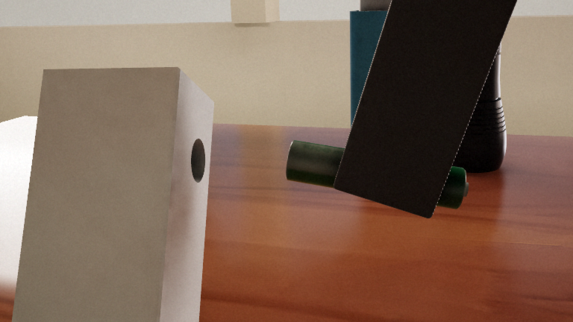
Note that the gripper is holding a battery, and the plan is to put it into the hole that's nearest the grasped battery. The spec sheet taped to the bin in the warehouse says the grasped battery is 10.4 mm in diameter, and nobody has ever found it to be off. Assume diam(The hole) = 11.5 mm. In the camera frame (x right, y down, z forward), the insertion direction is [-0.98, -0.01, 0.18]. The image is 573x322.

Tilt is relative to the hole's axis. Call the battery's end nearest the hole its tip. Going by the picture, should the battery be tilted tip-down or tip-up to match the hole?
tip-down
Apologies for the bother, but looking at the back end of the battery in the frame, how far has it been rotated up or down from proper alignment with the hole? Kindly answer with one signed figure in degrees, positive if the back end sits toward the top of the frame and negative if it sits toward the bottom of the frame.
-8.9°
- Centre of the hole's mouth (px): (198, 160)
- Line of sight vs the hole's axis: 71.4°
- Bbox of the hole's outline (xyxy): [191, 138, 205, 182]
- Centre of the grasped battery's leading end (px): (289, 159)
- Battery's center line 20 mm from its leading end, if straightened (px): (368, 160)
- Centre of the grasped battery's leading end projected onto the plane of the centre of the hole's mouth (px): (198, 158)
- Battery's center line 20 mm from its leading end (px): (367, 173)
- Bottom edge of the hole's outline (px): (198, 182)
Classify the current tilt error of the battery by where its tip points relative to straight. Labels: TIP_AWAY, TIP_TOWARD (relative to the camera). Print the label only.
TIP_TOWARD
